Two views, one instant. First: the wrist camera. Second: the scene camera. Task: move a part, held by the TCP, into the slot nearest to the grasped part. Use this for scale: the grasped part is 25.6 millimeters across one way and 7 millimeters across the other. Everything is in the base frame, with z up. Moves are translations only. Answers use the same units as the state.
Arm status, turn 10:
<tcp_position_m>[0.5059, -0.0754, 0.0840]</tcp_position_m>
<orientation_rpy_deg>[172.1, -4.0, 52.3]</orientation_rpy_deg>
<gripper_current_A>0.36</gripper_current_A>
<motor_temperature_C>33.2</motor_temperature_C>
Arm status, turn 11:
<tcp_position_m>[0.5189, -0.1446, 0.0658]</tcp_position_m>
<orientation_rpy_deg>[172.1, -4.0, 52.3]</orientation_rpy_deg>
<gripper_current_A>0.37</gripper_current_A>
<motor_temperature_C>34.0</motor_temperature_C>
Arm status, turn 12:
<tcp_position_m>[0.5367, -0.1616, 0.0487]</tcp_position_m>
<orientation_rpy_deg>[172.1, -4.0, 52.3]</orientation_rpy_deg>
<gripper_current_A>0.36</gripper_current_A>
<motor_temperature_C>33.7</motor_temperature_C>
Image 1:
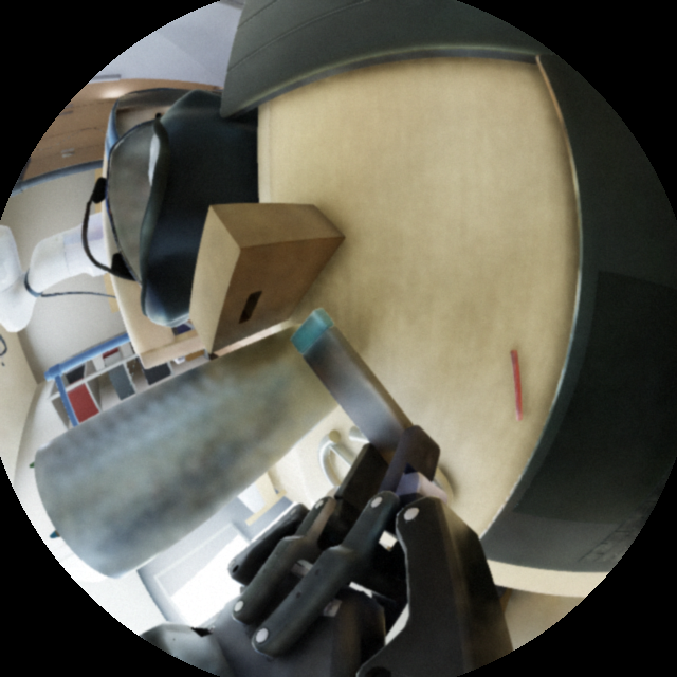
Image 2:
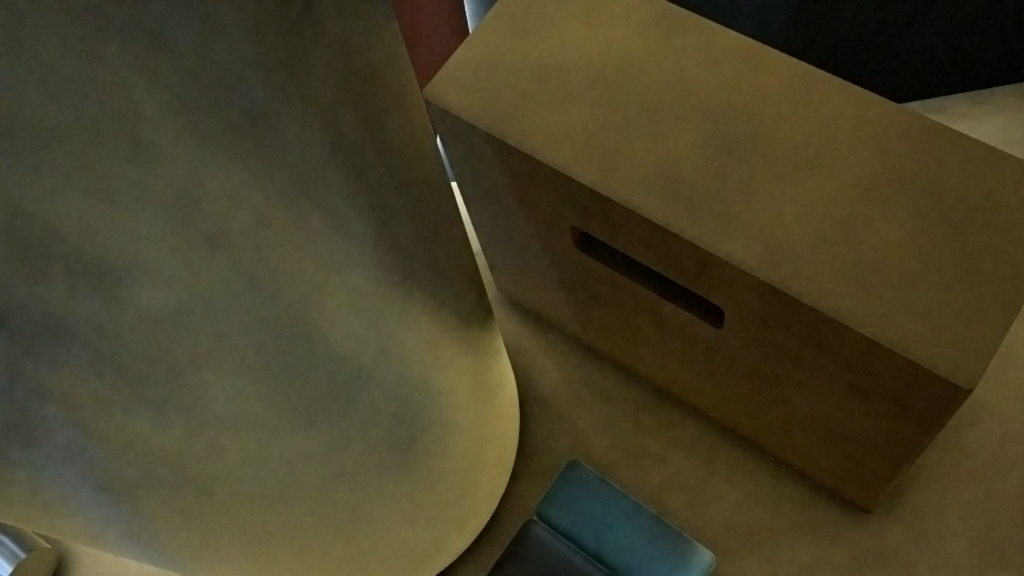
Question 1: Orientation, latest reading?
[172.1, -4.0, 52.3]
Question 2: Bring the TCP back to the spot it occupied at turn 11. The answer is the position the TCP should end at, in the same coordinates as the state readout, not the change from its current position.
[0.5189, -0.1446, 0.0658]
